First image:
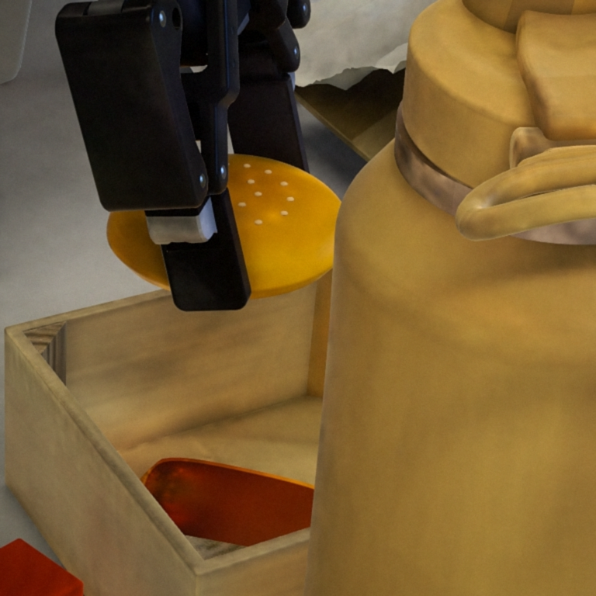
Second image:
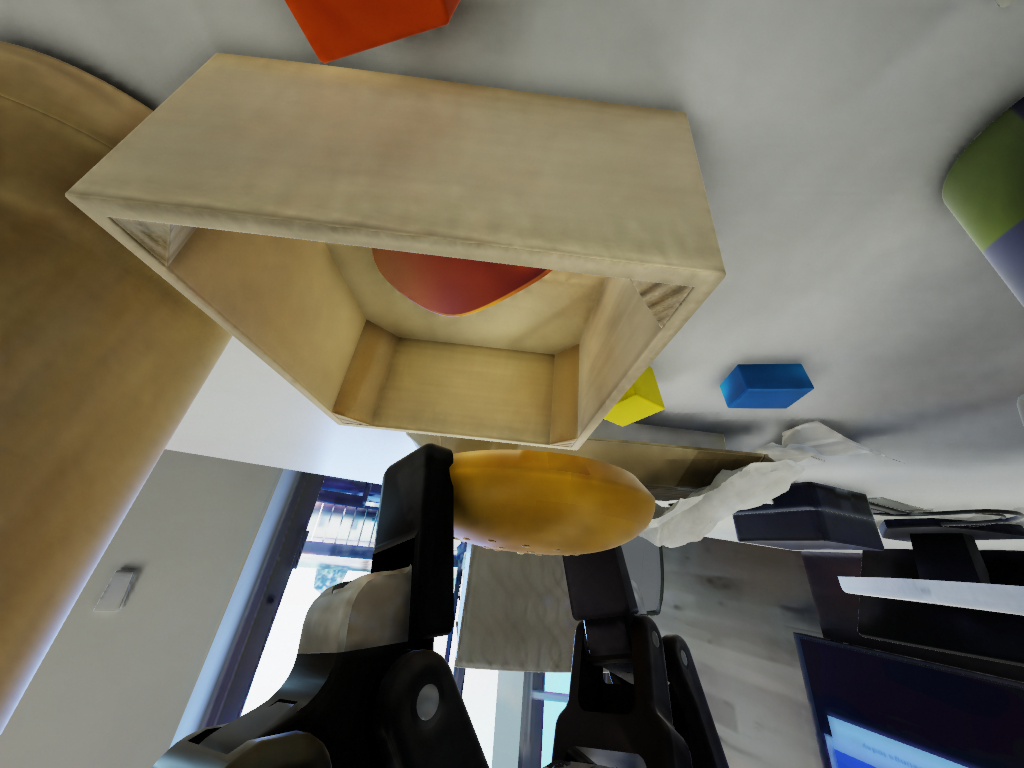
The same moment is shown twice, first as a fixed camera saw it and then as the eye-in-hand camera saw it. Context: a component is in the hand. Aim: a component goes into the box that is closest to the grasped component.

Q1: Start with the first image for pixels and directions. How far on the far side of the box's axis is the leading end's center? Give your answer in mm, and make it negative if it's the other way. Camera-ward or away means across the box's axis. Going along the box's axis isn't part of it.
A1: +27
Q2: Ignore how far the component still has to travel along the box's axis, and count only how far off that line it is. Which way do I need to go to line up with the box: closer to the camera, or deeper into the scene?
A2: Closer to the camera.
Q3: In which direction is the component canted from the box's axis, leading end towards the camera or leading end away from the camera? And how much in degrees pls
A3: 0°
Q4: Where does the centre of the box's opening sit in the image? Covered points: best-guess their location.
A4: [289, 385]
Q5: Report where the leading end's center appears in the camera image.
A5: [228, 244]
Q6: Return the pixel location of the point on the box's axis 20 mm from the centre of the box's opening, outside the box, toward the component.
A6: [293, 330]
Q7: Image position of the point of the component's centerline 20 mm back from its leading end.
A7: [230, 187]
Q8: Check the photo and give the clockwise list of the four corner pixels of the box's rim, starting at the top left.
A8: [19, 330], [357, 247], [574, 444], [203, 560]
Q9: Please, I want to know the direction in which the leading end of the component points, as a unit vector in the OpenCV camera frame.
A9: [-0.05, 0.85, 0.53]
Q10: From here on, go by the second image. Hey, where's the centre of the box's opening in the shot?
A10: [443, 383]
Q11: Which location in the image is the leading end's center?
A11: [529, 480]
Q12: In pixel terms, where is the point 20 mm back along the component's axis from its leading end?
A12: [525, 550]
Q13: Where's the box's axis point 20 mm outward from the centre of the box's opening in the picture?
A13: [432, 435]
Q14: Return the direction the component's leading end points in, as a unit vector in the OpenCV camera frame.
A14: [0.08, -0.89, 0.46]
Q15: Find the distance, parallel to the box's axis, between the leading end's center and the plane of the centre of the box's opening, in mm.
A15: 32 mm
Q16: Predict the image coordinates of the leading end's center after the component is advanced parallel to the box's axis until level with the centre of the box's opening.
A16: [535, 388]
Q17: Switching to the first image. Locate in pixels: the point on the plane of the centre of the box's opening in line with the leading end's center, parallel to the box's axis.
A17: [223, 333]
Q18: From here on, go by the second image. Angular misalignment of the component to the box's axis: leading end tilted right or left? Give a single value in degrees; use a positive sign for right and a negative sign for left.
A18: -1
